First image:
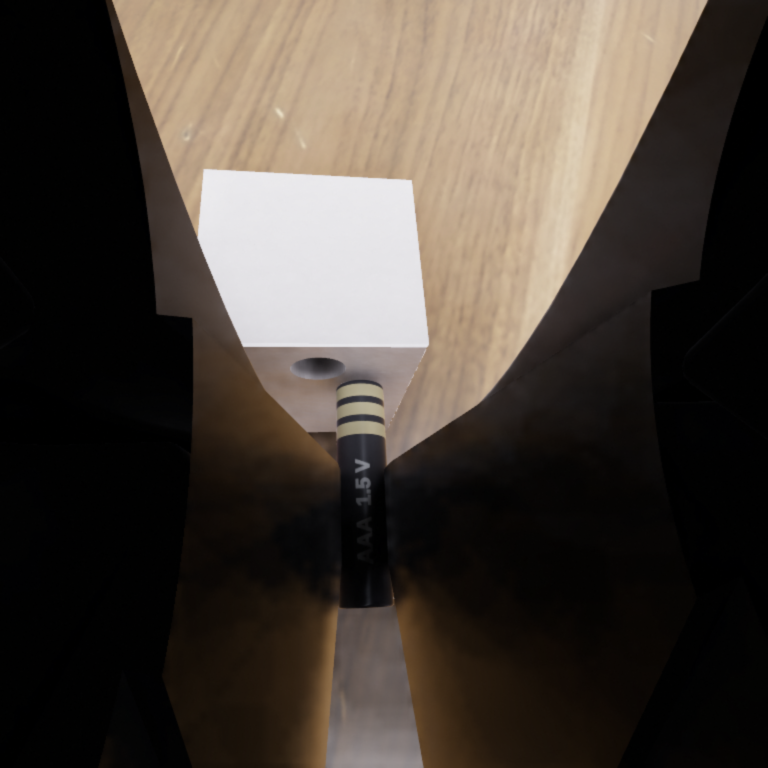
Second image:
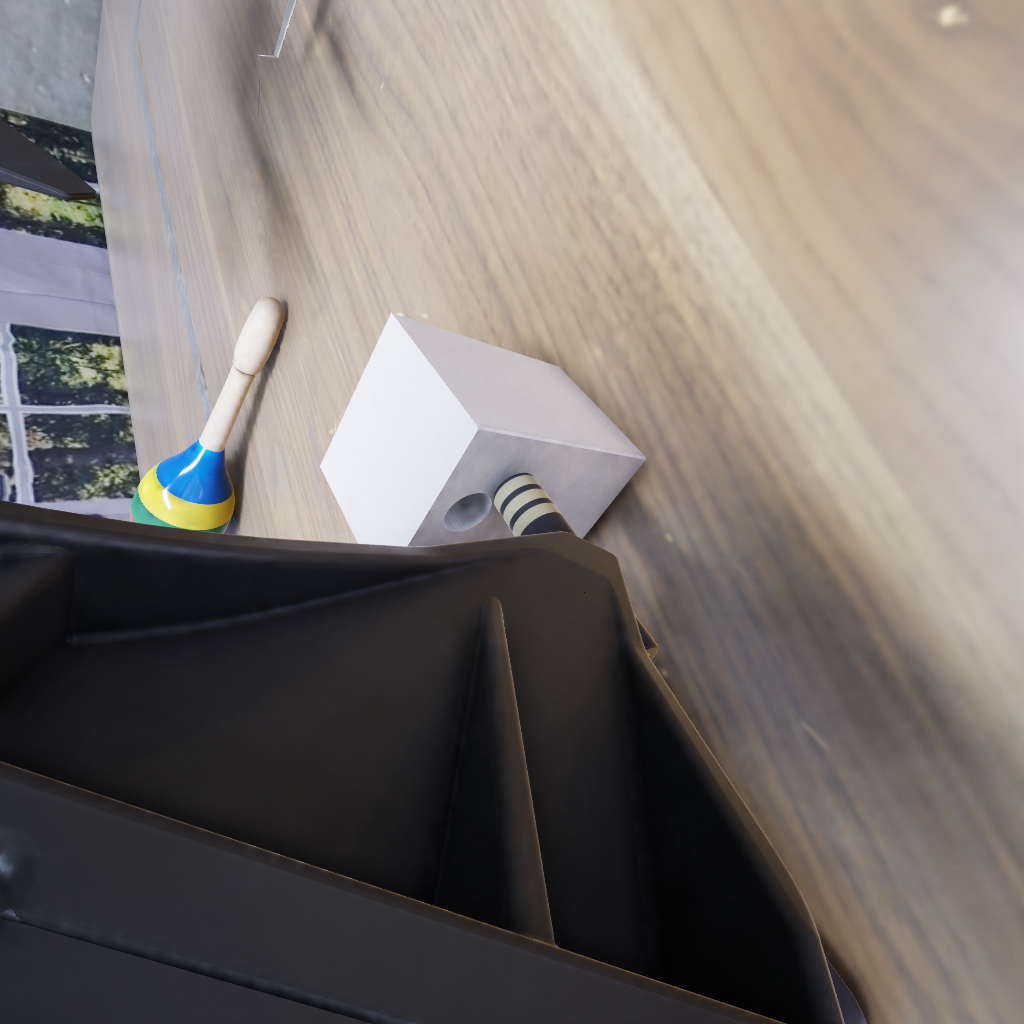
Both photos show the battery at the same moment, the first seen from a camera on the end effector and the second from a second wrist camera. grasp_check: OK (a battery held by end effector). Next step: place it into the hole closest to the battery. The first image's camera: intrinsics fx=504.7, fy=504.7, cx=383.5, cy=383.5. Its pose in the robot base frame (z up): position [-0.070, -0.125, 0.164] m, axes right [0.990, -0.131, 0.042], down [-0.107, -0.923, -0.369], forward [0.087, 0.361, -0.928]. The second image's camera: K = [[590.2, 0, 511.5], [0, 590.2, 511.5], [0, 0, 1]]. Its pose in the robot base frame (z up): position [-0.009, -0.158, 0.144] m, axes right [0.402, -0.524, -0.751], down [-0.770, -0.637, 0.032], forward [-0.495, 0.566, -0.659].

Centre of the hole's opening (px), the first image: [318, 369]
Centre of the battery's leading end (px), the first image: [359, 384]
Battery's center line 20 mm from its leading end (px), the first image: [362, 475]
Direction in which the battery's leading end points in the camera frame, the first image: [-0.05, -0.92, 0.39]
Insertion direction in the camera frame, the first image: [-0.06, -0.93, 0.37]
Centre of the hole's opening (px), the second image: [468, 512]
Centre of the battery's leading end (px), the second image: [511, 486]
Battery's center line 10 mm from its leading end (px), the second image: [534, 520]
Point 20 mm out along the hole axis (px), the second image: [515, 584]
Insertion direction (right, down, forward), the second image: [-0.49, -0.69, 0.53]
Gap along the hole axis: 1.1 mm
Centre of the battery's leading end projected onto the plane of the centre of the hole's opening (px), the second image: [508, 483]
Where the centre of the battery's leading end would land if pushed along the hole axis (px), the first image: [359, 379]
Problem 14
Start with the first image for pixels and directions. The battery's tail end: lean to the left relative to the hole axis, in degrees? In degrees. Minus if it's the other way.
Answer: 1
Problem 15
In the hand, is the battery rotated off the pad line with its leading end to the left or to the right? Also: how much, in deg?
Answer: 0°
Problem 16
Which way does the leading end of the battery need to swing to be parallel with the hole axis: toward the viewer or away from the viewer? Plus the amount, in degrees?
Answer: 1° toward
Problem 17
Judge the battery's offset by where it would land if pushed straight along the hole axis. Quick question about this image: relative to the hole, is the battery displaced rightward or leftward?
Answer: It's displaced rightward.
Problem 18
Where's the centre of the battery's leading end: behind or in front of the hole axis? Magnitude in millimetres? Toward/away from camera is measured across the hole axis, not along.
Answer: 6.3 mm behind
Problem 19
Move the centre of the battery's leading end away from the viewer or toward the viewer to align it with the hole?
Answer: Toward
